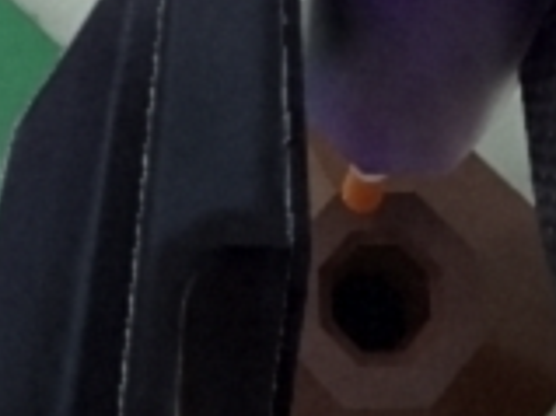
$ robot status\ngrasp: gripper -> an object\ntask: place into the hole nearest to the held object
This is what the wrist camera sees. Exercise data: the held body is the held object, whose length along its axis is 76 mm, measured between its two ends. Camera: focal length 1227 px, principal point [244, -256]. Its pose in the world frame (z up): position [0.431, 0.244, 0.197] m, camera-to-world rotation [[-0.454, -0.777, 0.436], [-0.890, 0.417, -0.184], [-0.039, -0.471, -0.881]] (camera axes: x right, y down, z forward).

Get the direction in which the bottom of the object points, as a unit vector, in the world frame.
[-0.11, 0.12, -0.99]

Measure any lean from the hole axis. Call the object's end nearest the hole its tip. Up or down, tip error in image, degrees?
Down 9°

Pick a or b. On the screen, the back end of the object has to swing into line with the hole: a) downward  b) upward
a

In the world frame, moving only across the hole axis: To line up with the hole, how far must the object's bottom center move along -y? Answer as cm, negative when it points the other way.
-0.29

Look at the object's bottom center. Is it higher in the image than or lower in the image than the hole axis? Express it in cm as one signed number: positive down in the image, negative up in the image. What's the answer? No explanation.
-1.02

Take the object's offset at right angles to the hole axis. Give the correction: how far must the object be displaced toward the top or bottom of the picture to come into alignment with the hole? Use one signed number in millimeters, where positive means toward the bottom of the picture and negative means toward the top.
+10.2 mm

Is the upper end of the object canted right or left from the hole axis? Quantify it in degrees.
right, 3°

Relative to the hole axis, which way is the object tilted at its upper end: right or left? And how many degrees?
right, 3°

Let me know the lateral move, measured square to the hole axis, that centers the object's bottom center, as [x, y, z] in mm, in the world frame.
[-10.0, 2.9, 0.0]

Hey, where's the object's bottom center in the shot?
[360, 197]

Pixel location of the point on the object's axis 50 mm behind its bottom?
[417, 9]

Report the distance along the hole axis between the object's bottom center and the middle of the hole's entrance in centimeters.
Can't tell exactly when looking along the axis: roughly 0.00 to 1.60 cm. A look from the side would settle it.

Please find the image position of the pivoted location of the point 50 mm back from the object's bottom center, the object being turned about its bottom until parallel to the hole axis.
[388, 103]

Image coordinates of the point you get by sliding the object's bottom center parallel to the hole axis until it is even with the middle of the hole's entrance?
[359, 199]
